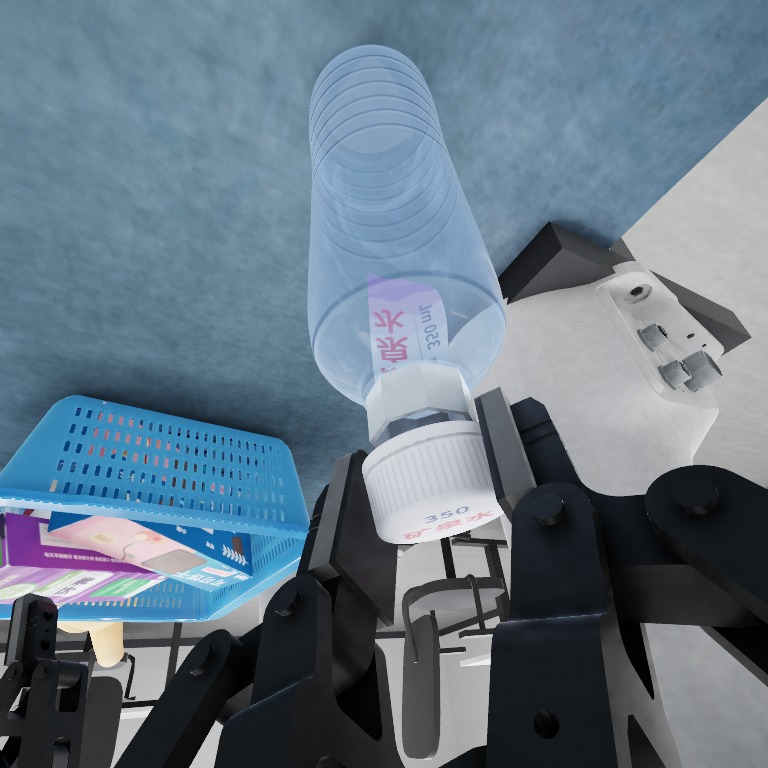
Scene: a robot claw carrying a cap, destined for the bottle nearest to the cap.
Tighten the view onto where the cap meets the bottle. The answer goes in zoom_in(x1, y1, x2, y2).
zoom_in(370, 380, 570, 580)
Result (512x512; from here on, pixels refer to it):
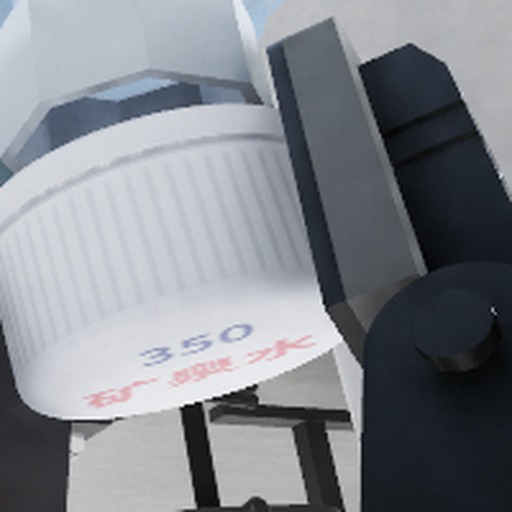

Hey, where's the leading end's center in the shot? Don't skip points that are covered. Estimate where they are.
[147, 189]

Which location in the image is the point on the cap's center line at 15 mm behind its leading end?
[194, 341]

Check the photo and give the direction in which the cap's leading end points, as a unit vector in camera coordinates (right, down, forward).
[-0.23, -0.82, 0.52]

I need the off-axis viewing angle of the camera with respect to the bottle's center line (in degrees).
61.2°

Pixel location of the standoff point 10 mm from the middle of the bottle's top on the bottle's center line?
[156, 239]

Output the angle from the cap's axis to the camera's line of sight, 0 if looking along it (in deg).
68.4°

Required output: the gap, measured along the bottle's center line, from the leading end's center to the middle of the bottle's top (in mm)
4.9 mm

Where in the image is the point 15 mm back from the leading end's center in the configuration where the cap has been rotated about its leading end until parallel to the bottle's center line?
[173, 341]

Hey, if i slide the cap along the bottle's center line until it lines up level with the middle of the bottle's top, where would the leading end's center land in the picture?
[140, 144]

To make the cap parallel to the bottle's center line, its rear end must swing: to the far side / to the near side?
Near side

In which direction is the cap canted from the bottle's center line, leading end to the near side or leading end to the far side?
Near side

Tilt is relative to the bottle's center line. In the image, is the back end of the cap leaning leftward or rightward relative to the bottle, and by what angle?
Rightward, 7.0°

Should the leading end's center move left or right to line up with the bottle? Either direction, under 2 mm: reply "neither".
neither

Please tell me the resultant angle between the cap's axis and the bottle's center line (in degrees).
8.5°

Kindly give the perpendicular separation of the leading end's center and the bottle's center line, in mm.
0.2 mm
